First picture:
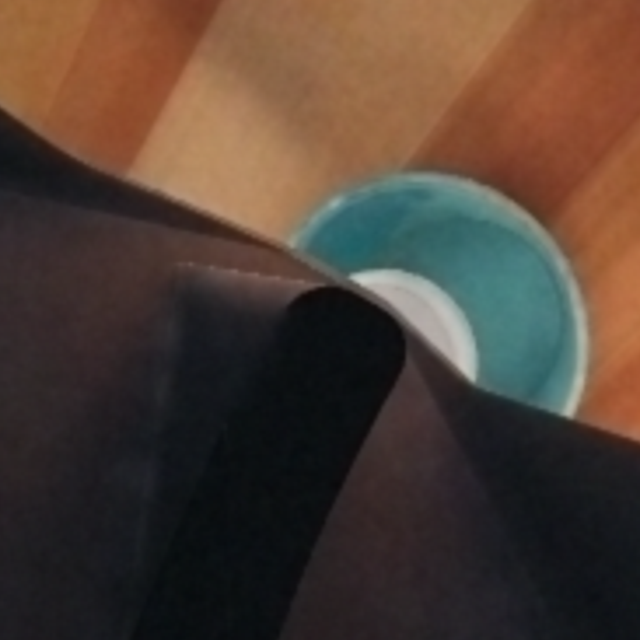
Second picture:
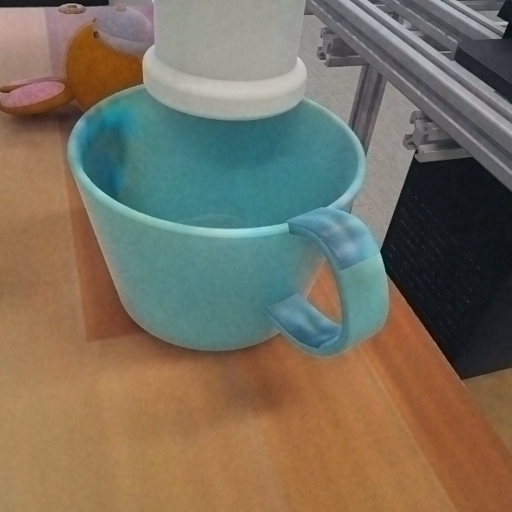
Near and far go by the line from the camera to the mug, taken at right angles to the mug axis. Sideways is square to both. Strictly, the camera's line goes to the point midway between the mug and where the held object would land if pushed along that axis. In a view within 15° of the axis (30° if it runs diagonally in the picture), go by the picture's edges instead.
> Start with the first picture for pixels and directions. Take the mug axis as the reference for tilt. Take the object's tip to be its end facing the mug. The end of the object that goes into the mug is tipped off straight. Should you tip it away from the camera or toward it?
toward
